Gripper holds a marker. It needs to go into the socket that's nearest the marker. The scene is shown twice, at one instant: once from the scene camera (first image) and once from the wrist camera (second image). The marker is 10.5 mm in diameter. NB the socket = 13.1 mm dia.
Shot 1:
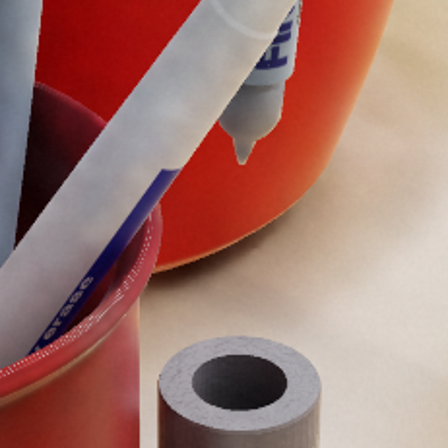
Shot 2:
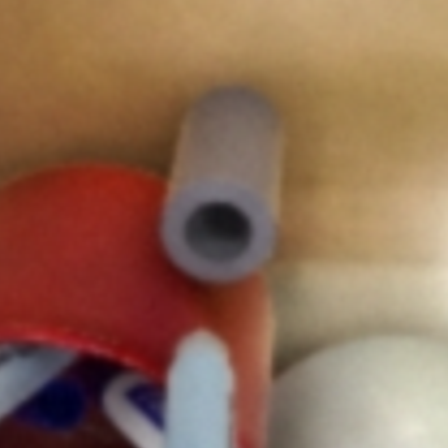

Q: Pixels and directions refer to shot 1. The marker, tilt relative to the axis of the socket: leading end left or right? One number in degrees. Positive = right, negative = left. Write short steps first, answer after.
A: Leading end at (241, 162)
10 mm back along its center line: (249, 97)
If it were straight, that would be at (242, 96)
The difference has a component of 6.4 px right
At about 7.78 px/mm, that's 6.4 / 7.78 = 0.8 mm
Its back end leans asin(0.8 / 10) = 5° that way, so its leading end points left
Answer: -5
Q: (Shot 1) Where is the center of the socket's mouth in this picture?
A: (239, 382)
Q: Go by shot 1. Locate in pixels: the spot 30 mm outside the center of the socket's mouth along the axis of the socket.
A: (242, 196)
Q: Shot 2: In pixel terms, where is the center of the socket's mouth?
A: (218, 232)
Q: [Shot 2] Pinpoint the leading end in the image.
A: (201, 331)
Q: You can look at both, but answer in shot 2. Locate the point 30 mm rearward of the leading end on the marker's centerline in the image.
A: (199, 433)
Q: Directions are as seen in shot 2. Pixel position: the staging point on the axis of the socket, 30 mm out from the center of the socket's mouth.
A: (205, 315)
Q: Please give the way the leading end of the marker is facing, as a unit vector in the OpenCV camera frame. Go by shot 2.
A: [0.01, -0.53, 0.85]
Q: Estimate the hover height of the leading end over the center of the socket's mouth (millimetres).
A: 35.1 mm
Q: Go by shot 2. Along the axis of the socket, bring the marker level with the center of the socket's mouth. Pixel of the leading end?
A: (216, 232)
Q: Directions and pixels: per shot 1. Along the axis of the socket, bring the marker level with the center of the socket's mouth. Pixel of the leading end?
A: (237, 381)
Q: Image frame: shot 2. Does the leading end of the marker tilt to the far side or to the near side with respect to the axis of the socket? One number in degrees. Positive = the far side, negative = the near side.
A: +3
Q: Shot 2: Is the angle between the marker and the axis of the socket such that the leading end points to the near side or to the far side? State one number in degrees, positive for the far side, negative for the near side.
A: +3
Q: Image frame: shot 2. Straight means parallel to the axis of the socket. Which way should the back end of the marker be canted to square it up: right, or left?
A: It should be canted left.
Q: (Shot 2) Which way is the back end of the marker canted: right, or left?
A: It's canted right.
